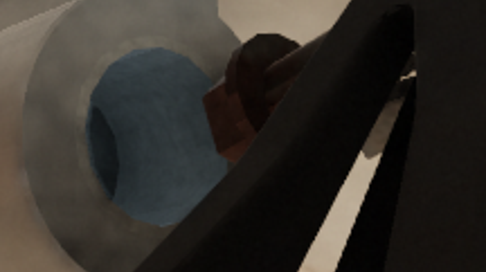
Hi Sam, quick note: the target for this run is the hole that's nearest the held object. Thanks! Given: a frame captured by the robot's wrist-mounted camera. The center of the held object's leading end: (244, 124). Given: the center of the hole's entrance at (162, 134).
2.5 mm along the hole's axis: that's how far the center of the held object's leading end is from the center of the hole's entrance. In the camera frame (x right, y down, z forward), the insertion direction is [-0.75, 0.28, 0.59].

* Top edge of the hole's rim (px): (143, 47)
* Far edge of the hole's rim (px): (227, 117)
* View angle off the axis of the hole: 39 degrees
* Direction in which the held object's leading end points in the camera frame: [-0.73, 0.48, 0.48]
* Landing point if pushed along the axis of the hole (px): (232, 127)
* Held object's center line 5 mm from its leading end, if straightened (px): (270, 118)

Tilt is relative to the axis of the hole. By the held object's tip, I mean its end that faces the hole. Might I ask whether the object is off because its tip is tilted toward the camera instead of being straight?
Yes

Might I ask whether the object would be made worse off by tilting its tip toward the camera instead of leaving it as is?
Yes

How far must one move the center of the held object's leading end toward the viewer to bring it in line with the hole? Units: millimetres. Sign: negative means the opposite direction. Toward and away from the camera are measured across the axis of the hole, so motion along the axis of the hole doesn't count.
12

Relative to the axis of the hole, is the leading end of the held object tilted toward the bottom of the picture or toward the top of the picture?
Down

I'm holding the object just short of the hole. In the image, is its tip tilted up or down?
Down
